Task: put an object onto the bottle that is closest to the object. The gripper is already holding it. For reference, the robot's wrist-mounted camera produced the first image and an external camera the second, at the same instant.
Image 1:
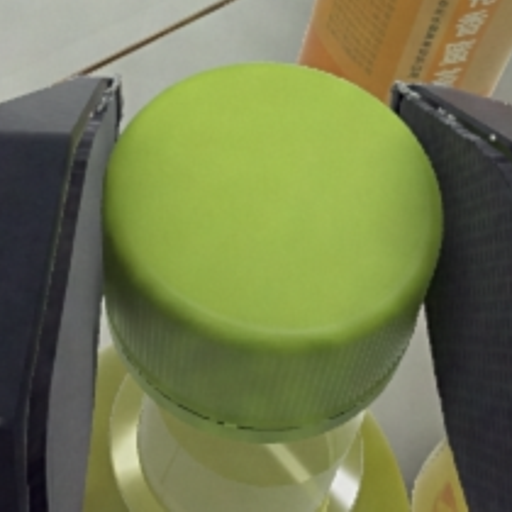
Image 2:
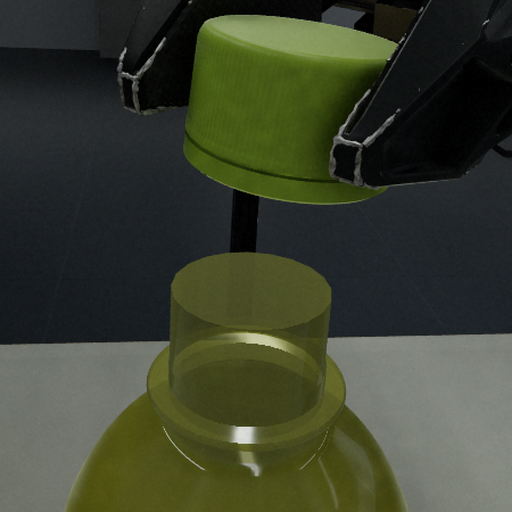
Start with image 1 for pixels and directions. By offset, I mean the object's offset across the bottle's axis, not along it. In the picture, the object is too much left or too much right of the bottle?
Too much left

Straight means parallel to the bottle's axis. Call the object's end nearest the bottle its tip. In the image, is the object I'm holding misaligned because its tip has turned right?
Yes

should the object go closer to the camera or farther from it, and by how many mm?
farther from the camera, 2.5 mm

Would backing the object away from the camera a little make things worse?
No

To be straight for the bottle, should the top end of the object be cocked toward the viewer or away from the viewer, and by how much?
Away from the viewer, 3°

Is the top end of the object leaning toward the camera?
Yes
